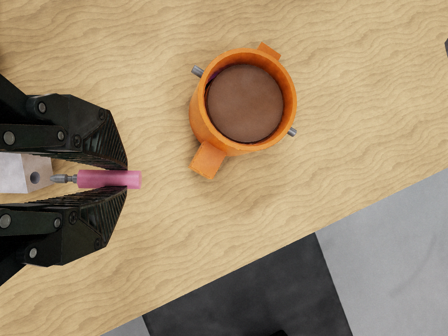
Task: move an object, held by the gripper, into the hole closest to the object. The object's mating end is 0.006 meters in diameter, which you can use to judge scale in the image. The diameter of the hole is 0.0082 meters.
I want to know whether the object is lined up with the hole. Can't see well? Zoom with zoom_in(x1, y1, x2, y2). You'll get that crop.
zoom_in(0, 120, 110, 230)
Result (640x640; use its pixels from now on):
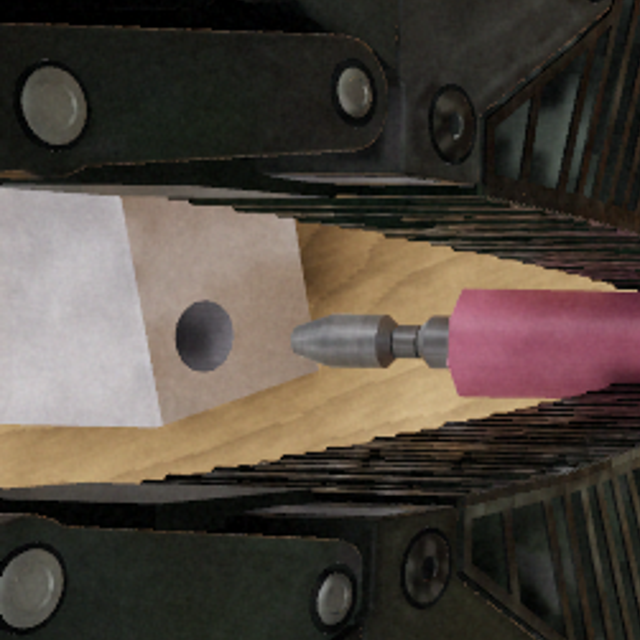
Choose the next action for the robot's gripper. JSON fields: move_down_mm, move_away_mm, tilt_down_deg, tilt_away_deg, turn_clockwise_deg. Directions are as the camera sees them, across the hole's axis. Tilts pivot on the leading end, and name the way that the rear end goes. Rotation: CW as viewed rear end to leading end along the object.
{"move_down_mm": -0.3, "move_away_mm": 3.8, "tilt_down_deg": 0, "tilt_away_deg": -18, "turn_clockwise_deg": 0}
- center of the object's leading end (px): (295, 340)
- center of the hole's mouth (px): (204, 336)
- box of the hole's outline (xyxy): [174, 300, 233, 372]
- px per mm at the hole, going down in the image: 8.8
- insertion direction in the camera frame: [-0.98, 0.00, 0.20]
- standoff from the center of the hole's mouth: 15.2 mm
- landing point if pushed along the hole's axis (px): (177, 339)
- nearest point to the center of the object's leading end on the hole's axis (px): (321, 337)
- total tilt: 18.0°
